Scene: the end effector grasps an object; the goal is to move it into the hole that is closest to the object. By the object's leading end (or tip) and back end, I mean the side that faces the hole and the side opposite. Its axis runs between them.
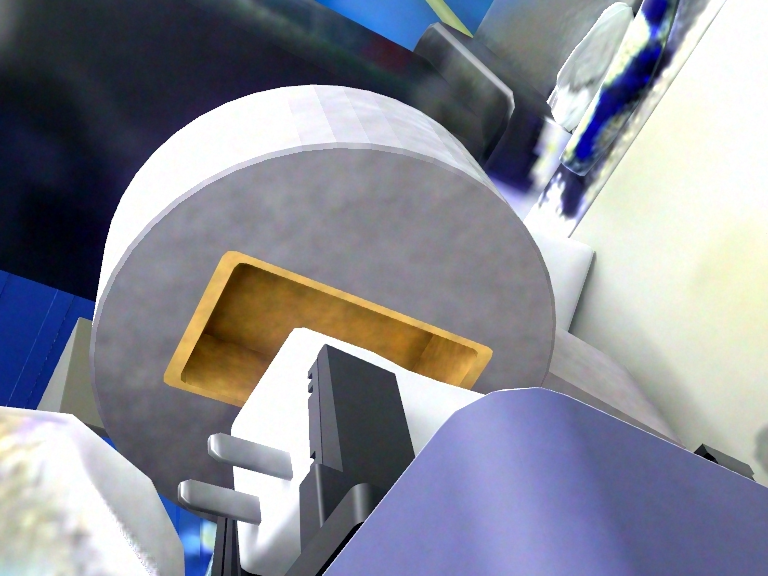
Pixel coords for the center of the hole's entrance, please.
(333, 365)
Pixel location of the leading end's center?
(382, 413)
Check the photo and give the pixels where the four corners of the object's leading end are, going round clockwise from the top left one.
(295, 320), (526, 403), (454, 489), (228, 424)
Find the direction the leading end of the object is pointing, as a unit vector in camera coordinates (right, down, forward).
[-0.19, -0.57, 0.80]
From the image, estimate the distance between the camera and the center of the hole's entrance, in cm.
21.3 cm
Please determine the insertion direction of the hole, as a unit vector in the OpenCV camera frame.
[-0.19, -0.49, 0.85]
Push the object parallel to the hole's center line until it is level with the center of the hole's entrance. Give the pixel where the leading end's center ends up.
(374, 386)
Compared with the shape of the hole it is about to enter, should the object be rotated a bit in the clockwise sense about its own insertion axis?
No
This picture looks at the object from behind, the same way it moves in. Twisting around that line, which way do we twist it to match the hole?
Counterclockwise.
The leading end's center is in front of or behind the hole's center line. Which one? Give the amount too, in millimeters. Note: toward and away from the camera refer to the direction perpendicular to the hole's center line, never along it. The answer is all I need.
9.3 mm behind
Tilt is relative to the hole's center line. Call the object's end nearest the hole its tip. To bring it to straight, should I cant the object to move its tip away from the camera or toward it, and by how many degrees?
Tip away from the camera, 6°
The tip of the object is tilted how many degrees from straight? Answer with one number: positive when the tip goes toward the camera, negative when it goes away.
+6°
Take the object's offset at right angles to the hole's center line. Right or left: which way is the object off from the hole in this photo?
It's off to the right.
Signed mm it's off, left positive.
-7.8 mm
